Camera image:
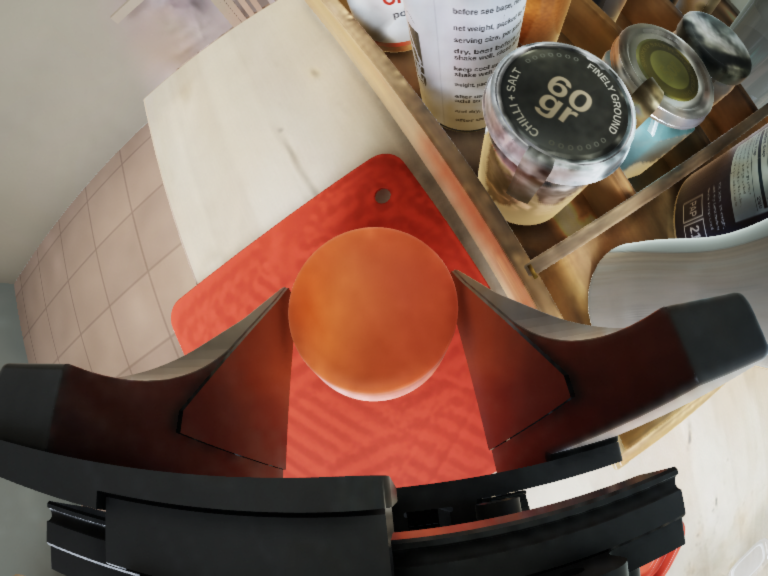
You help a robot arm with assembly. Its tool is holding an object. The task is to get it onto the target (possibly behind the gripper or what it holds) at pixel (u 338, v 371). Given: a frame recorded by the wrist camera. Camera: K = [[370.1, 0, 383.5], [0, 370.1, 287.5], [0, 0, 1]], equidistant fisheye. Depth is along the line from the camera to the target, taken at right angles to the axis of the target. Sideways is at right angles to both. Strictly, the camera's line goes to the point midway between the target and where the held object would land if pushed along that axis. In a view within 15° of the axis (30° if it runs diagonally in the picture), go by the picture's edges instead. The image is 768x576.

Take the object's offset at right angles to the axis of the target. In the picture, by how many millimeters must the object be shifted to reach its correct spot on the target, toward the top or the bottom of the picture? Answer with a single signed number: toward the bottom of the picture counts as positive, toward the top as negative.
+16.0 mm

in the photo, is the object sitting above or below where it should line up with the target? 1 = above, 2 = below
1

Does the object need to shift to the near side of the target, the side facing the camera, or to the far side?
far

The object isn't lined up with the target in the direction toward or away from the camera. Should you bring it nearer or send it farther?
Farther

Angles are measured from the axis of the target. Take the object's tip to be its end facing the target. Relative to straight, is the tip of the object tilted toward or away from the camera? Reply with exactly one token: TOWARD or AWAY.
AWAY

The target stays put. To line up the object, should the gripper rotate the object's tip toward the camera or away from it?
Rotate the tip 10.8° toward the camera.

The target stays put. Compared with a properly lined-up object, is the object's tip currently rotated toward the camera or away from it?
The tip is rotated 10.8° away from the camera.

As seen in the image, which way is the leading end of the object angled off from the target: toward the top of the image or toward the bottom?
bottom
